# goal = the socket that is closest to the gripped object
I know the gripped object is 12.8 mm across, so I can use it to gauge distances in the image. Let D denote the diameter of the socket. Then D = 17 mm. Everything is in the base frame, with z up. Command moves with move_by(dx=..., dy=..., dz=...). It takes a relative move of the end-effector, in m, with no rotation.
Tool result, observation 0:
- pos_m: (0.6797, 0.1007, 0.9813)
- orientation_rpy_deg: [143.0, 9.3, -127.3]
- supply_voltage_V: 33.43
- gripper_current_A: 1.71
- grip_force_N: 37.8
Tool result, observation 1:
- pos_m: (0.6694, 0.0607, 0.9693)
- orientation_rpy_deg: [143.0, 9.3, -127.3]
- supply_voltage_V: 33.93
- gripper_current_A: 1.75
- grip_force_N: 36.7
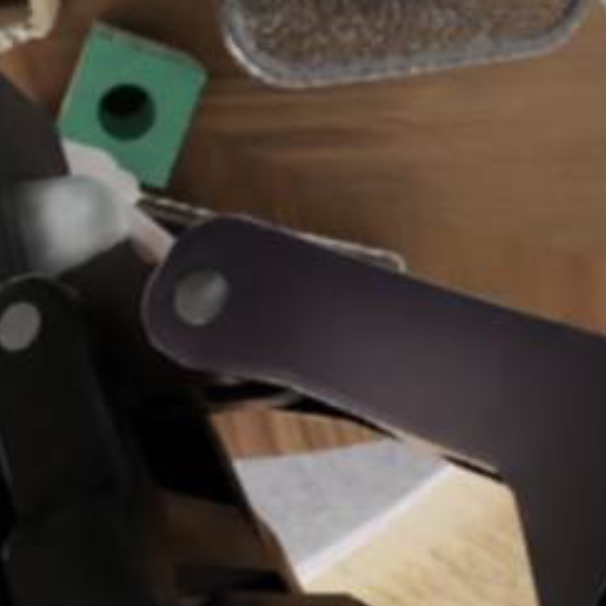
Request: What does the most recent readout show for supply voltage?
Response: 33.93 V
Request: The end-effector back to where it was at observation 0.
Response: move_by(dx=0.0103, dy=0.0400, dz=0.0120)
